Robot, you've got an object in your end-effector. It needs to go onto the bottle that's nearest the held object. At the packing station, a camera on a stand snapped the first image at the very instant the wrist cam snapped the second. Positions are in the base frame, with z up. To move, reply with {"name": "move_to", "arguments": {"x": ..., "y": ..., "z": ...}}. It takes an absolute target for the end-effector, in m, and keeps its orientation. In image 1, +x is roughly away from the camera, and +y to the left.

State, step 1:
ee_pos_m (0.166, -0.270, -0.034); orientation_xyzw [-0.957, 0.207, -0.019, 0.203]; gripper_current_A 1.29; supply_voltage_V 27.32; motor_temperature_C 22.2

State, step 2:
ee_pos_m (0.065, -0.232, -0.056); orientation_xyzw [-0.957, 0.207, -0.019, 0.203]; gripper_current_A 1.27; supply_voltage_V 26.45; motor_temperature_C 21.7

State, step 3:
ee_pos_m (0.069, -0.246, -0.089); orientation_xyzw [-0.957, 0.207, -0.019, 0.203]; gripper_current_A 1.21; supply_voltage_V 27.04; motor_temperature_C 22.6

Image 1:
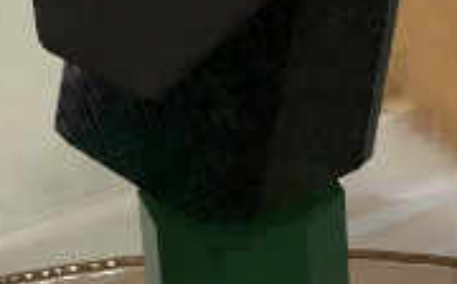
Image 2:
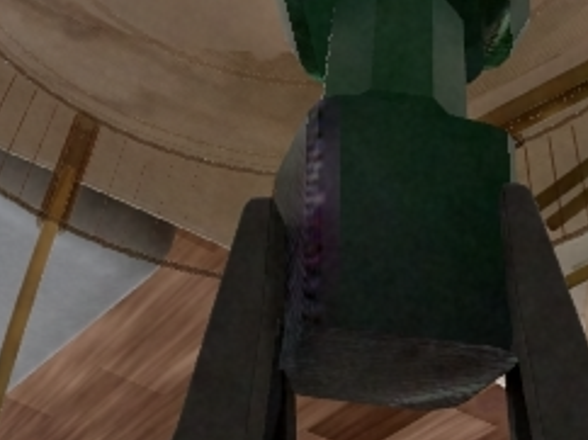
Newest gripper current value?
1.21 A
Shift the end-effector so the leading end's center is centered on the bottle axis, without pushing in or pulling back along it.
{"name": "move_to", "arguments": {"x": 0.067, "y": -0.248, "z": -0.089}}
